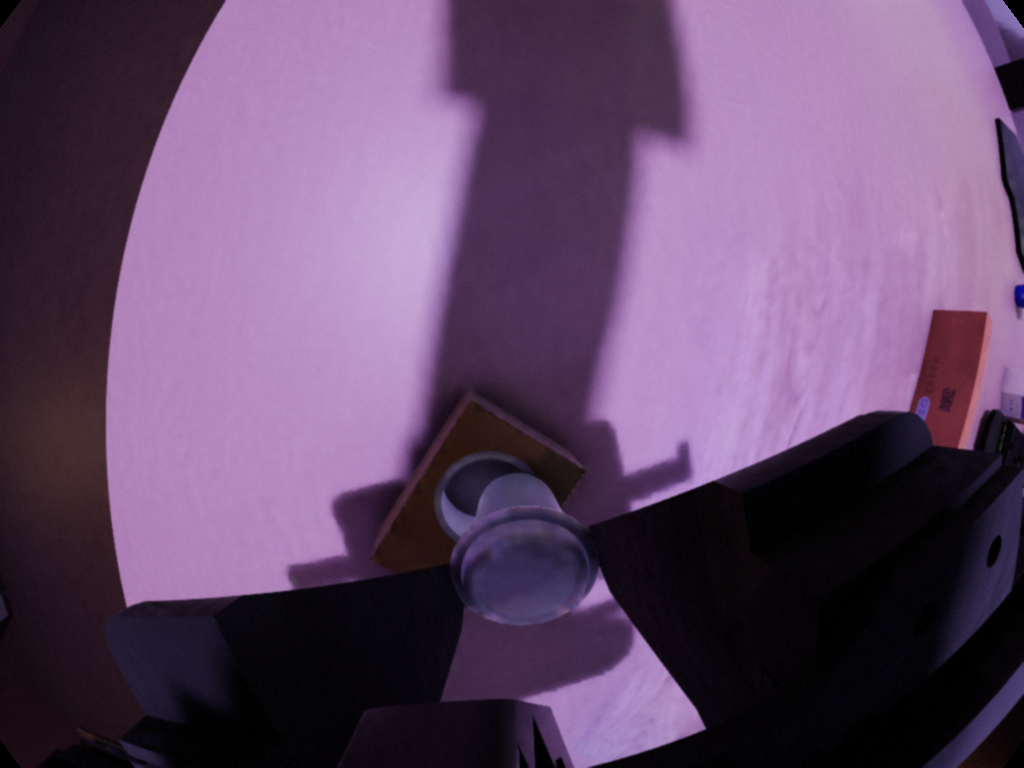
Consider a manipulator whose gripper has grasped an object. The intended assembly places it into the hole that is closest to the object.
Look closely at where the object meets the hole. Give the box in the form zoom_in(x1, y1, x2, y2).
zoom_in(380, 400, 630, 650)
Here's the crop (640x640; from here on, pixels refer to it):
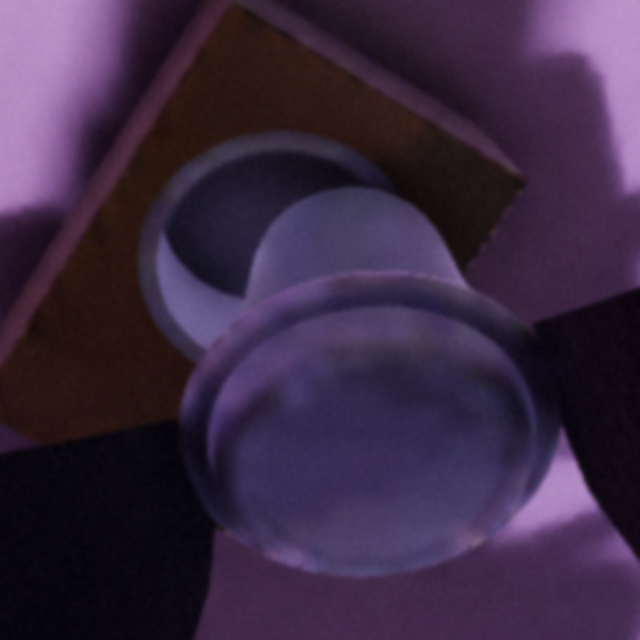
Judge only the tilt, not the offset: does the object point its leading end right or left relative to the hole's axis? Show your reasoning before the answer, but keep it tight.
Leading end at (349, 268)
30 mm back along its center line: (367, 403)
If it were straight, that would be at (392, 382)
The difference has a component of 29.7 px left
At about 9.63 px/mm, that's 29.7 / 9.63 = 3.1 mm
Its tail end leans asin(3.1 / 30) = 6° that way, so its leading end points right
Answer: right
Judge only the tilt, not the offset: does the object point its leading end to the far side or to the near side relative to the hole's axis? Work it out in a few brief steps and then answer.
If it were straight, the object would be seen about 25° from end-on
It's seen about 29° from end-on
Its tail end leans 29 - 25 = 4° to the far side, so its leading end points to the near side
Answer: near side
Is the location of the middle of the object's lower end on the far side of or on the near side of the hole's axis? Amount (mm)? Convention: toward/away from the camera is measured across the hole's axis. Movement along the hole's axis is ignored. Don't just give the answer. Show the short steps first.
Leading end at (349, 268), hole at (278, 264)
Gap along the axis ≈ 1.5 mm
Pushed straight in, it lands at (348, 264)
Its miss has a component of 19.6 px to the far side
Scale that way ≈ 6.98 px/mm
Offset = 19.6 / 6.98 = 2.8 mm
Answer: far side, 2.8 mm
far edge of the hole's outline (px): (309, 364)
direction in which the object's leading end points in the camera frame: [-0.05, -0.22, 0.98]
